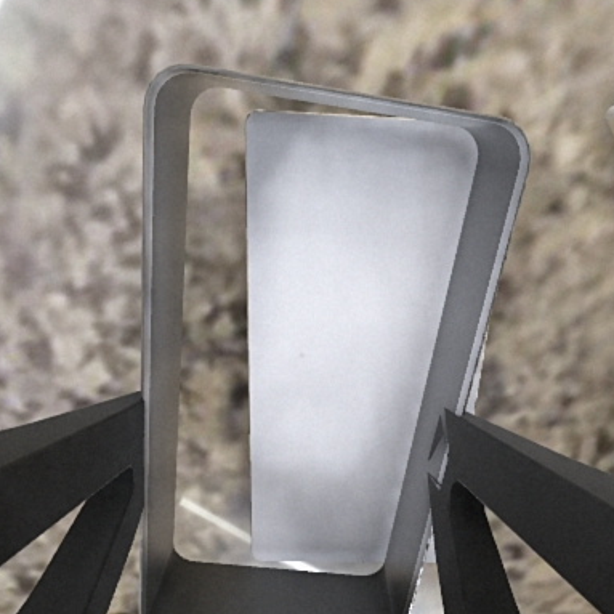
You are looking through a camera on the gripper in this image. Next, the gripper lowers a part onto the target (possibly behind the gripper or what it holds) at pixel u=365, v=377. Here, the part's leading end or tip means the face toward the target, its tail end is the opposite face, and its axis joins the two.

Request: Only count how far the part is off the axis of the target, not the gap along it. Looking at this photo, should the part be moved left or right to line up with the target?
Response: It should be moved right.
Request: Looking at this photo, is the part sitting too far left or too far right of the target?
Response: It's sitting too far left.
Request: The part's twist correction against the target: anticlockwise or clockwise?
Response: The twist correction is anticlockwise.
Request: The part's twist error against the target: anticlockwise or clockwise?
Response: The twist error is clockwise.
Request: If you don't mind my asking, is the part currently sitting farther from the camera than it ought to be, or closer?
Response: closer
